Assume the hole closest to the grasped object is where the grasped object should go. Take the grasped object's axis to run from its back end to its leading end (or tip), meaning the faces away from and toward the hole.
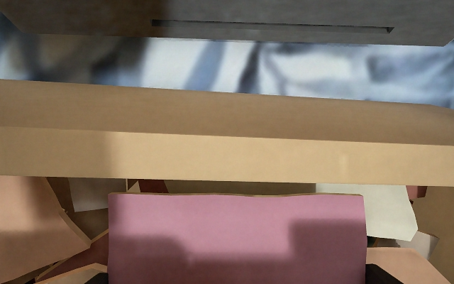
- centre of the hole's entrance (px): (271, 26)
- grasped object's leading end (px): (234, 192)
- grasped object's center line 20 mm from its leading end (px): (235, 266)
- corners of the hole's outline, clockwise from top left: (149, 19), (394, 27), (388, 33), (151, 26)
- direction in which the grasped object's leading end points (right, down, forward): [-0.01, -1.00, -0.03]
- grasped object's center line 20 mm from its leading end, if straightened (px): (232, 270)
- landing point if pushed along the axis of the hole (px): (238, 29)
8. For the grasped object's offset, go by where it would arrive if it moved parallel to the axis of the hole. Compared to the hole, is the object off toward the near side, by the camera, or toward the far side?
Toward the far side, 1.5 mm.
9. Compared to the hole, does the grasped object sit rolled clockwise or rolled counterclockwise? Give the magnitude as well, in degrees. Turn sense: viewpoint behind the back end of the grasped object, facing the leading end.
counterclockwise, 3°
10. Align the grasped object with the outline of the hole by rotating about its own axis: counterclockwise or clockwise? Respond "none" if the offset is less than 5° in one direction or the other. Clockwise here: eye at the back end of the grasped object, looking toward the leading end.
none
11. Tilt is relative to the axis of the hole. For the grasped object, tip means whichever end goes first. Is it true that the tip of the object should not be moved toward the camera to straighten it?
Yes
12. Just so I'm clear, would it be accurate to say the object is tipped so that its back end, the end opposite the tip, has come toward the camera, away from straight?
No
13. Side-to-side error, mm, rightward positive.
-9.8 mm
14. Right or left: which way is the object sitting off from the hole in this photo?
left
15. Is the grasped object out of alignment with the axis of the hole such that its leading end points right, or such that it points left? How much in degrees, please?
left, 1°
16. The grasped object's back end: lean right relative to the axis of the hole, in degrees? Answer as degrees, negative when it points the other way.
1
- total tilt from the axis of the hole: 14°
